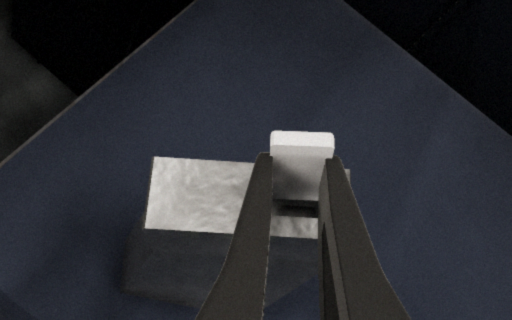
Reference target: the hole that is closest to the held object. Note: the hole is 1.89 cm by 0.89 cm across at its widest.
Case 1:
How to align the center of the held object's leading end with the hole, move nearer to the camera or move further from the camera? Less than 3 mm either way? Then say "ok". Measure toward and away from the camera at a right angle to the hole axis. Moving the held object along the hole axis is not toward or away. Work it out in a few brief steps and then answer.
Leading end at x=295, y=192, hole at x=290, y=200
Gap along the axis ≈ 2.1 mm
Pushed straight in, it lands at x=294, y=195
Its miss has a component of 6.0 px further from the camera
Scale that way ≈ 3.51 px/mm
Offset = 6.0 / 3.51 = 1.7 mm
=> ok
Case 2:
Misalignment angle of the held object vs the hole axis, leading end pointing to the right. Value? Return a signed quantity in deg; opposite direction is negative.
5
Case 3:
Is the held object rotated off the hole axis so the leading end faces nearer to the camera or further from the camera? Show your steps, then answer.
If it were straight, the held object would be seen about 21° from end-on
It's seen about 26° from end-on
Its rear end leans 26 - 21 = 5° further from the camera, so its leading end points nearer to the camera
=> Nearer
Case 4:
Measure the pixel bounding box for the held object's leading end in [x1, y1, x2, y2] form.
[268, 184, 321, 200]
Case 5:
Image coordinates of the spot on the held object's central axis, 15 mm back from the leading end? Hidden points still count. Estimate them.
x=298, y=166
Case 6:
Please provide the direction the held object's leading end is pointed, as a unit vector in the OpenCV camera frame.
[0.00, 0.48, 0.88]
